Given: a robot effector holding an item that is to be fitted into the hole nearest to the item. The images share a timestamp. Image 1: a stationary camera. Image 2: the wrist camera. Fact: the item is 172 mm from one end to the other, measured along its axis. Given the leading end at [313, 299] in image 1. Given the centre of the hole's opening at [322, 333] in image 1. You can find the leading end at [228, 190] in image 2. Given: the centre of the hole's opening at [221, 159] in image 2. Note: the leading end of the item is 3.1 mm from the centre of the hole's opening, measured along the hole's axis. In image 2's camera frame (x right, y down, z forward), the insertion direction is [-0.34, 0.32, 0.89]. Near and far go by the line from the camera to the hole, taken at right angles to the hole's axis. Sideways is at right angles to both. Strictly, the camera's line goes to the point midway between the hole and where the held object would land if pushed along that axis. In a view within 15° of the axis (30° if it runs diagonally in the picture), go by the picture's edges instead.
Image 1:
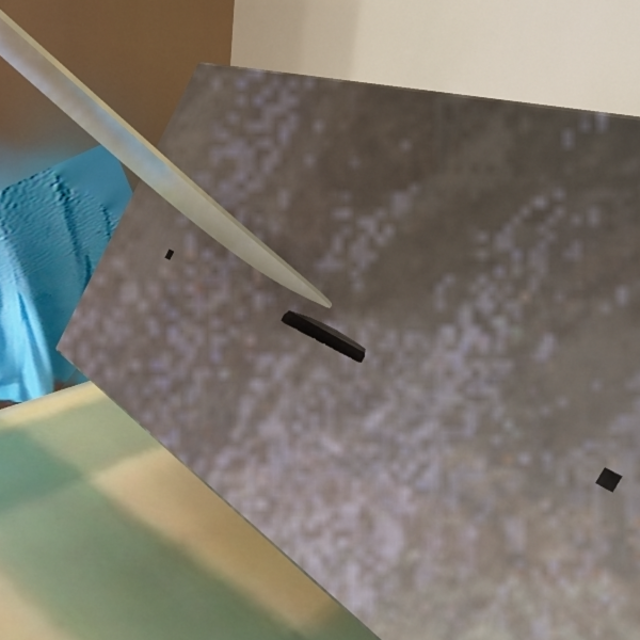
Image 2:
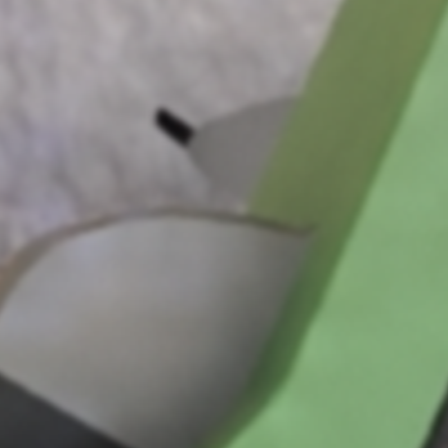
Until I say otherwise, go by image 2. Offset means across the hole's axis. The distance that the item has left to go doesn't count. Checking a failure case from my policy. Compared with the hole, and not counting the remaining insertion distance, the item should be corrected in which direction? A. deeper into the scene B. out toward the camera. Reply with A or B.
A

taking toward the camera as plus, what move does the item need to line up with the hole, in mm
-2 mm

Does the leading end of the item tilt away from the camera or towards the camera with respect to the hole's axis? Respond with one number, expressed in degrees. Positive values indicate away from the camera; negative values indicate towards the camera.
5.1

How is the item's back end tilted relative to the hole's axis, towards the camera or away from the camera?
Towards
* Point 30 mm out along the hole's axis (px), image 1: [157, 241]
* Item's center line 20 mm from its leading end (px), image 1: [221, 230]
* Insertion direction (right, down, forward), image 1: [0.68, 0.28, 0.68]
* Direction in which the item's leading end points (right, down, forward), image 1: [0.61, 0.31, 0.73]
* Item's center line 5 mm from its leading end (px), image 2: [243, 184]
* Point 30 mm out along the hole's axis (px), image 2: [343, 103]
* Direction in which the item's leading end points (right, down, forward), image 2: [-0.26, 0.30, 0.92]
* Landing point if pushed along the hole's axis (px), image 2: [218, 195]
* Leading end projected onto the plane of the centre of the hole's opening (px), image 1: [327, 307]
